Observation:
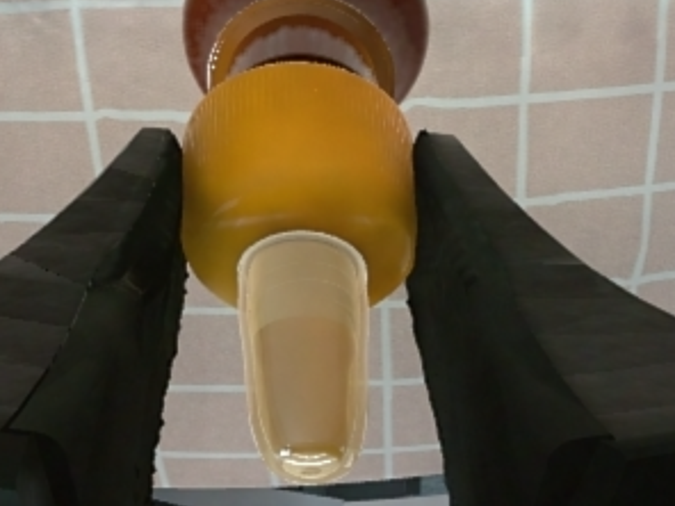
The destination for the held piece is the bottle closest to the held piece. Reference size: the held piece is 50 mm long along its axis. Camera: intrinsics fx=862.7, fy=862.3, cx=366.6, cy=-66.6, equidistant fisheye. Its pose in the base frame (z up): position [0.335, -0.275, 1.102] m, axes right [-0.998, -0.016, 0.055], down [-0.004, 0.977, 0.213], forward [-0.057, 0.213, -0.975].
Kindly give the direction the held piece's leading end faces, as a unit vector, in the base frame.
[0.02, -0.27, -0.96]
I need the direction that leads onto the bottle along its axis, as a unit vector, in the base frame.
[0.00, 0.00, -1.00]
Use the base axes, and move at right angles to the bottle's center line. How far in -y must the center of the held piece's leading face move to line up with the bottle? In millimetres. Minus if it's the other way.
0.2
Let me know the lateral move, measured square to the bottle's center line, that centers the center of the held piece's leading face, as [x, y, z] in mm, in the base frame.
[-0.3, -0.2, 0.0]
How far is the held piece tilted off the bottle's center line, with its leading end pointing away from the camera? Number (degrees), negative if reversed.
-16
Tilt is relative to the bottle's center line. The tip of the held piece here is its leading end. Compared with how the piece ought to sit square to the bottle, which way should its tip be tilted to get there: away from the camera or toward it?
Away from the camera
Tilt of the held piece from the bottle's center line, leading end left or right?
Left
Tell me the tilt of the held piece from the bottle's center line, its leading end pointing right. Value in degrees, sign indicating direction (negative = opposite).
-2
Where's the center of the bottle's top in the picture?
(301, 131)
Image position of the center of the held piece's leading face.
(297, 151)
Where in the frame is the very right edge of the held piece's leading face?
(411, 153)
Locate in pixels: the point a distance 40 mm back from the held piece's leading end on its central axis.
(299, 396)
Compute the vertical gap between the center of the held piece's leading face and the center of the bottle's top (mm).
6.3 mm
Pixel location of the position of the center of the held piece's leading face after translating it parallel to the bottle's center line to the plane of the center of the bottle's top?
(298, 132)
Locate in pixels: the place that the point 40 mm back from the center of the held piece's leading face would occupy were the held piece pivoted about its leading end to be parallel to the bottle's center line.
(291, 328)
